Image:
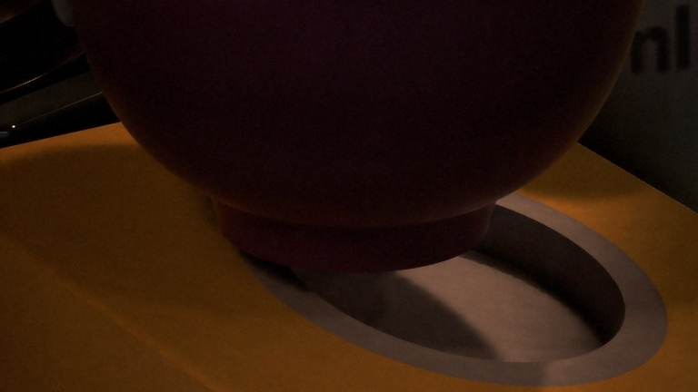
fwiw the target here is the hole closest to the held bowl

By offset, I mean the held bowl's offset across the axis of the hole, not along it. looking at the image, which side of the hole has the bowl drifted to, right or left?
left
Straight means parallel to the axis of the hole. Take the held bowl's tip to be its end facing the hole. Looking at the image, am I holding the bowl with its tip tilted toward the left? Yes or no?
No
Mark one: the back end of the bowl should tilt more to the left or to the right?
right
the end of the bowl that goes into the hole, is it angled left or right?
right
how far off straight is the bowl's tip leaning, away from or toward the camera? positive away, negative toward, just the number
-3.6°
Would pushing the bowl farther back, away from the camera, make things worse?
No
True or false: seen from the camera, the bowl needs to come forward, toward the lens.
False
